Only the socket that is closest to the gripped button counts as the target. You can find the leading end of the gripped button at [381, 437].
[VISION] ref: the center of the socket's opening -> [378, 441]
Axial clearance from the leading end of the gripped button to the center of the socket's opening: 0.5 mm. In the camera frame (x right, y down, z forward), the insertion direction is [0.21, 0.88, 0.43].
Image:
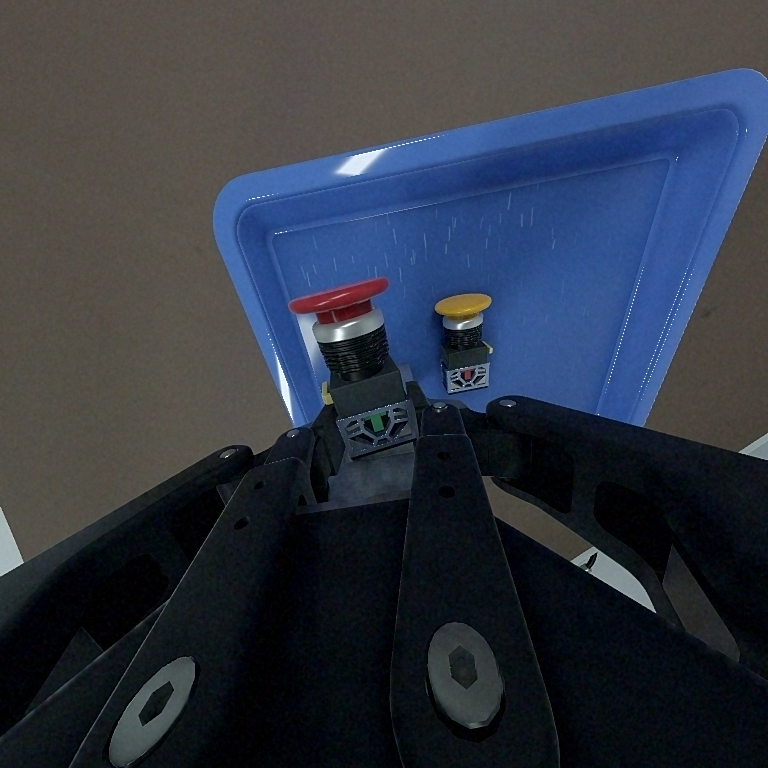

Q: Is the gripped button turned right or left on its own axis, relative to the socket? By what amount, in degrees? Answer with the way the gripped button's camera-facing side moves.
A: 10.2° right

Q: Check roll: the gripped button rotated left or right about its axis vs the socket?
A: right

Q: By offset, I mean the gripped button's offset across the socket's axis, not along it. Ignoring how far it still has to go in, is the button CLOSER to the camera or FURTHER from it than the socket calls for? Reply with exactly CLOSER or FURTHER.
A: FURTHER

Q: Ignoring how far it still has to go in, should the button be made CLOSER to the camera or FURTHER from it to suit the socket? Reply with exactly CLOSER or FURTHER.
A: CLOSER

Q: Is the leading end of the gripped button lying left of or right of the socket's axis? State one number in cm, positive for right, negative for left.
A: 0.22

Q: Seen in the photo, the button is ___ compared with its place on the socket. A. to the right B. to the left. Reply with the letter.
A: A

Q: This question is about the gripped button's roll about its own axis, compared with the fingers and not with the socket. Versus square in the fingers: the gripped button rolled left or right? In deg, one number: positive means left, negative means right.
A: -8.4

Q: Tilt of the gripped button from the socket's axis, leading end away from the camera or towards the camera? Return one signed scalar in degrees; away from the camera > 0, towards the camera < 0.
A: 1.3
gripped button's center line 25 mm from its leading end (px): [370, 399]
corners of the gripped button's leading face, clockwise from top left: [349, 434], [407, 417], [418, 440], [351, 461]
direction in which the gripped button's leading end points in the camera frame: [0.22, 0.86, 0.45]
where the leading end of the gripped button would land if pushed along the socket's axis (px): [382, 438]
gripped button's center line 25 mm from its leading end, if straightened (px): [371, 398]
